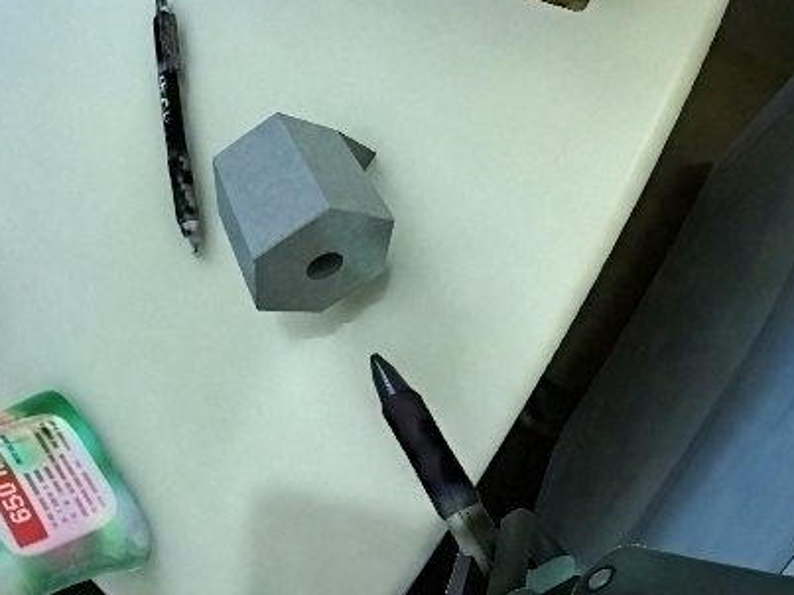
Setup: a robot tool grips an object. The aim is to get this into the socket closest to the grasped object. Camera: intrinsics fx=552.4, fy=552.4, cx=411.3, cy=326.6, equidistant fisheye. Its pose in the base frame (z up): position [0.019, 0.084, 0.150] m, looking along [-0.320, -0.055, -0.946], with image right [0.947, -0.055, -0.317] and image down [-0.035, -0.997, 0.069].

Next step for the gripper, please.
Swing the object's back end 3° away from the viewer, pivoting on its leading end. Move the object 0.0022 m toward the viewer. Then slide it straight in.
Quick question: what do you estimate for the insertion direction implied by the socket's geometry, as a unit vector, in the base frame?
[-0.54, 0.79, -0.30]
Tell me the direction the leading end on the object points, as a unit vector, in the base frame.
[-0.56, 0.76, -0.33]
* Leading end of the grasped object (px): x=373, y=355
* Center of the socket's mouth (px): x=324, y=266
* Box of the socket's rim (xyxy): [306, 252, 343, 279]
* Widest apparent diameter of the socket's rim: 40 px
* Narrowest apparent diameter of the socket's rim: 22 px
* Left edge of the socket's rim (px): x=307, y=275
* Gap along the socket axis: 0.0318 m
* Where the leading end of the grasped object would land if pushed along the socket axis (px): x=328, y=269
